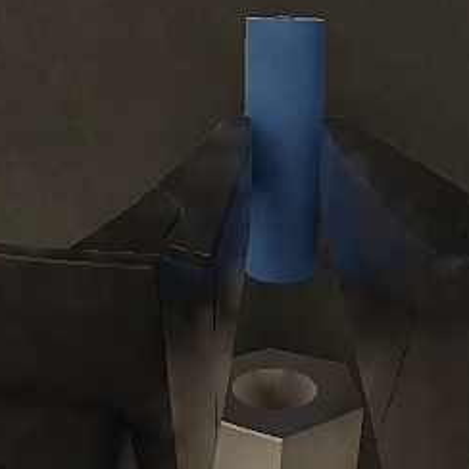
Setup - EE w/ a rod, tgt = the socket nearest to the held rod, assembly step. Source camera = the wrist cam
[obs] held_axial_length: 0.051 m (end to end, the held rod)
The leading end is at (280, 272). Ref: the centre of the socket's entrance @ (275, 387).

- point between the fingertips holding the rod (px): (277, 143)
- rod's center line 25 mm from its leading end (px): (283, 153)
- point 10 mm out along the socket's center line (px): (276, 345)
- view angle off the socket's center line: 59°
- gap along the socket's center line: 2.20 cm
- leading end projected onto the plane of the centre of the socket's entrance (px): (276, 366)
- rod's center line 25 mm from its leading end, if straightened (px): (283, 150)
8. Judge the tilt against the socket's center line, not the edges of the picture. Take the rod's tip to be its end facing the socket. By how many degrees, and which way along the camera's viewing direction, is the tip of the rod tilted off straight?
6° away from the camera
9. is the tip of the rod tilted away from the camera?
yes
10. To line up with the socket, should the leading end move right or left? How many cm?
0.02 cm left
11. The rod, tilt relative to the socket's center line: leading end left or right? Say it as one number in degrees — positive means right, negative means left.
0
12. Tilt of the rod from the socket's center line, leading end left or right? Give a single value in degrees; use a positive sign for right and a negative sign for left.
0
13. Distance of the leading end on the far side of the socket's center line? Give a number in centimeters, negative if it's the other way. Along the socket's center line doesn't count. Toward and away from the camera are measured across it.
0.92
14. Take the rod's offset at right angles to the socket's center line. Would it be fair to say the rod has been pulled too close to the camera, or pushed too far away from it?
pushed
